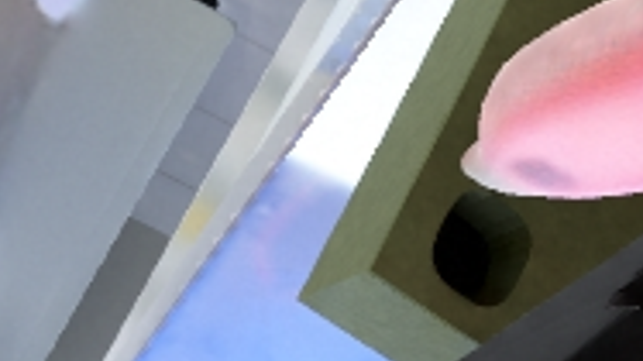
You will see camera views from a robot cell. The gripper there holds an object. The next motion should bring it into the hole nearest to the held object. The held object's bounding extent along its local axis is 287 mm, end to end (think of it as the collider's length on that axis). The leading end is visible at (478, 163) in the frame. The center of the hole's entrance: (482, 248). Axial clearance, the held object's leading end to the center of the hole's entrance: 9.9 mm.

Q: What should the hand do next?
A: Swing the object's rear end 2° up in the image and 7° away from the camera, pivoting on its leading end. Move the object 10.3 mm down in the image and 2.5 mm away from the camera. Then guide it straight in.
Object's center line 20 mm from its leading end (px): (552, 136)
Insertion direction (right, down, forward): [-0.65, 0.28, 0.71]
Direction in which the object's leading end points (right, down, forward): [-0.58, 0.21, 0.79]
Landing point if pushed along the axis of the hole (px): (437, 181)
